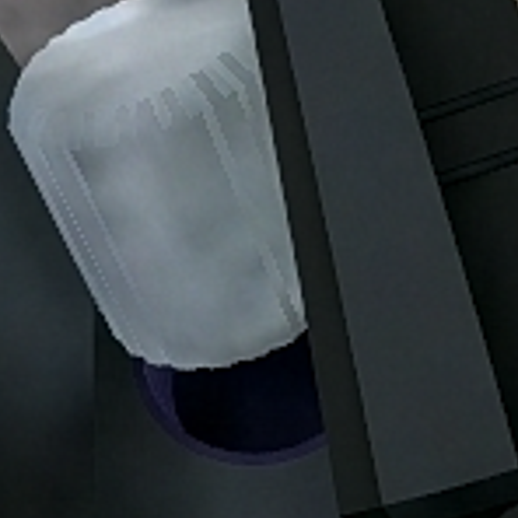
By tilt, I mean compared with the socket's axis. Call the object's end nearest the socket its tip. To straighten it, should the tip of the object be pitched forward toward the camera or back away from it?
The tip should be pitched back away from the camera.
